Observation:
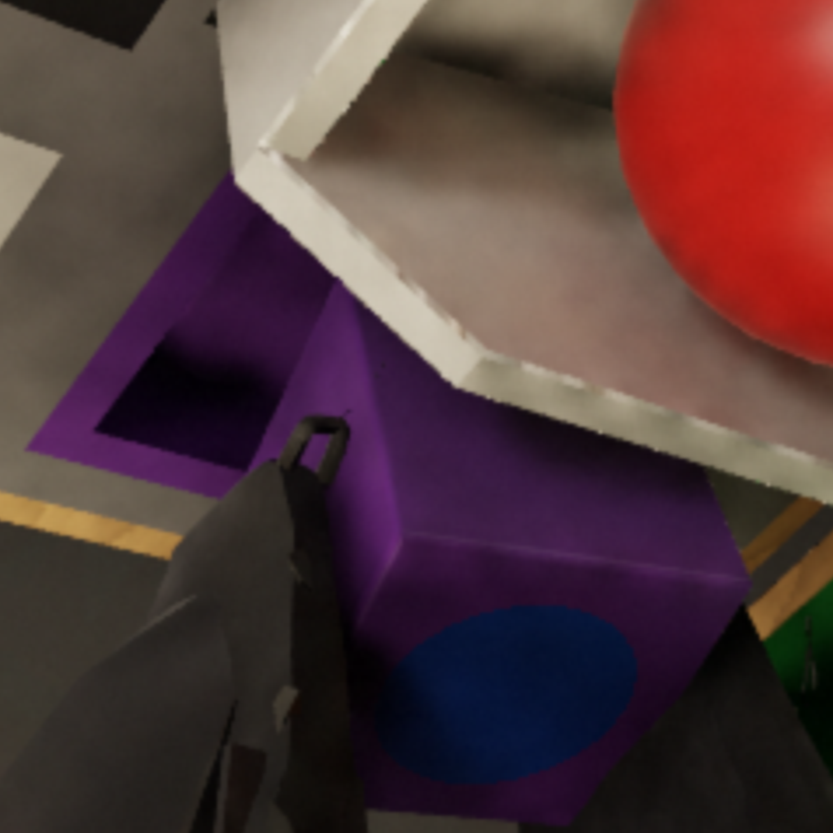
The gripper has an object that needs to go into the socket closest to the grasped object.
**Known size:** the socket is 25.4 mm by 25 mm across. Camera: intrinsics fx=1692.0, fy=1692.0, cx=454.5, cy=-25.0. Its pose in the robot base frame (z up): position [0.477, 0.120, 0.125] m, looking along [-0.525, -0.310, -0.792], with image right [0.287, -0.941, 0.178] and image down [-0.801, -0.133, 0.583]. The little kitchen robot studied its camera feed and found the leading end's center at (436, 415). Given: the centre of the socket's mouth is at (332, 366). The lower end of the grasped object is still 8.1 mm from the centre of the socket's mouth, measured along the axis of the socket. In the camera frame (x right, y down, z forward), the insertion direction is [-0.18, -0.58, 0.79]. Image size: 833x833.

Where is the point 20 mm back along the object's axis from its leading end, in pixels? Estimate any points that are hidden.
(499, 667)
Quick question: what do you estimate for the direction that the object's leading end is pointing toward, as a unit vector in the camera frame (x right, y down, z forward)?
[-0.19, -0.50, 0.85]
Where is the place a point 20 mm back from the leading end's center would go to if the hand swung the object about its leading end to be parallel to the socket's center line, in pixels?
(495, 689)
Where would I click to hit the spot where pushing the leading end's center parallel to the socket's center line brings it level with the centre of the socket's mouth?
(417, 325)
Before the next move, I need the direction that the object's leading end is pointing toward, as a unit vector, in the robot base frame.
[-0.10, -0.02, -0.99]
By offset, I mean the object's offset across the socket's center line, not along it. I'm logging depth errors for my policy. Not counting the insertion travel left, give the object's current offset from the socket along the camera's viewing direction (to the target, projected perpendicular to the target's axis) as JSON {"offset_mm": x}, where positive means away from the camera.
{"offset_mm": -2.5}
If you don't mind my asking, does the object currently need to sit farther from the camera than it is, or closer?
farther
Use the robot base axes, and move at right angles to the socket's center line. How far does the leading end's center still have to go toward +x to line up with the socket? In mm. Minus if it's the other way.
-4.7
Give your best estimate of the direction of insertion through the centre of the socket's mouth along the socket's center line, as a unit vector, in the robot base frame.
[0.00, 0.00, -1.00]
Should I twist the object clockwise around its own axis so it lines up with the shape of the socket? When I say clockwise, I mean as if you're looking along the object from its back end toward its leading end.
Yes
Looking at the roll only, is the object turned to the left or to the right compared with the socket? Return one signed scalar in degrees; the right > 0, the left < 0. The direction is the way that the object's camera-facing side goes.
-11
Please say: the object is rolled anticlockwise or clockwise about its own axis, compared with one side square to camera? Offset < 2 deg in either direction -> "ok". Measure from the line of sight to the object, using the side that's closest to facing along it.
Clockwise
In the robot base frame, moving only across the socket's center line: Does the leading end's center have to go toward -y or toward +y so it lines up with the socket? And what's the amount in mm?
+y, 5.0 mm
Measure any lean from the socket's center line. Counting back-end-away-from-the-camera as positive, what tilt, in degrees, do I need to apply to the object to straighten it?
6 degrees
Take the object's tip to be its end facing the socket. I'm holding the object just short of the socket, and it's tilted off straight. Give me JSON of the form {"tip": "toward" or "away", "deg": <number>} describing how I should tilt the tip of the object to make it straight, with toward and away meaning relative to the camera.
{"tip": "toward", "deg": 6}
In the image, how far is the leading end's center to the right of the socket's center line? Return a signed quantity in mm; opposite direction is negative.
6.4
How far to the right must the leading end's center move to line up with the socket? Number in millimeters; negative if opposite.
-6.4
